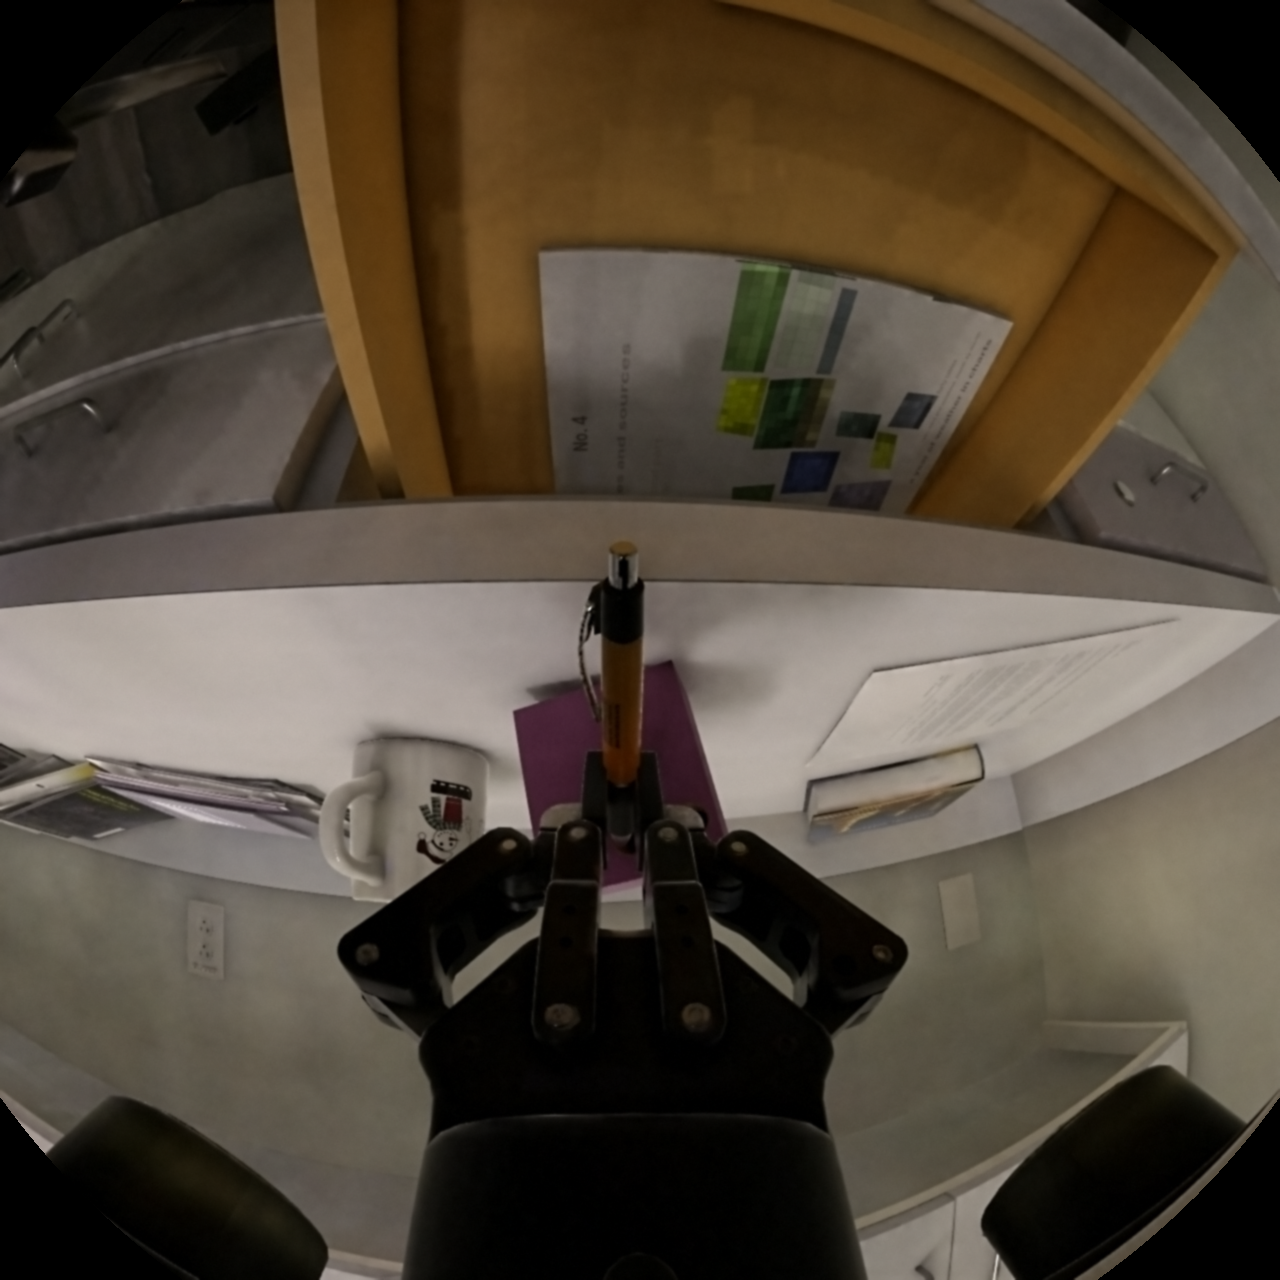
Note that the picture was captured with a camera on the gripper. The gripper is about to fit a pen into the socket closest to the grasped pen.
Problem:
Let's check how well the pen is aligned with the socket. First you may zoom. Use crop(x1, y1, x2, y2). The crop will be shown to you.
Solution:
crop(540, 760, 670, 890)
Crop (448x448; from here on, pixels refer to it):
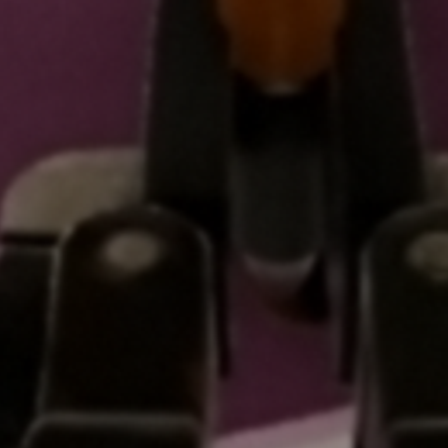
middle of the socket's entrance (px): (307, 266)
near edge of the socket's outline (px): (361, 285)
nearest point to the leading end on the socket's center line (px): (299, 263)
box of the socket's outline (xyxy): [251, 209, 364, 323]
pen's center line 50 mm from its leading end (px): (280, 56)
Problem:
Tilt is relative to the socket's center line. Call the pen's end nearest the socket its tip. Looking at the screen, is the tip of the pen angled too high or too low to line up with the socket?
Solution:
Too low
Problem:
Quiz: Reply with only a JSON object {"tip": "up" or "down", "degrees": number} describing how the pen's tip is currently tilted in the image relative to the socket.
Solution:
{"tip": "down", "degrees": 25}
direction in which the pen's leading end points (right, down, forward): [-0.03, 0.75, 0.66]
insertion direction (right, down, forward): [0.23, 0.44, 0.87]
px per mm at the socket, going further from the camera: 8.0
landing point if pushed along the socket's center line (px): (288, 290)
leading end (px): (279, 287)
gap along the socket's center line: 4.1 mm
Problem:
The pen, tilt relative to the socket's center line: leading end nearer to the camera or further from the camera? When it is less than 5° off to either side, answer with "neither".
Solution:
further
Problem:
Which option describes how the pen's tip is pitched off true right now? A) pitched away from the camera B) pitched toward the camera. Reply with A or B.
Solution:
A
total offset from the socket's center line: 3.7 mm
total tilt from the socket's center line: 26°
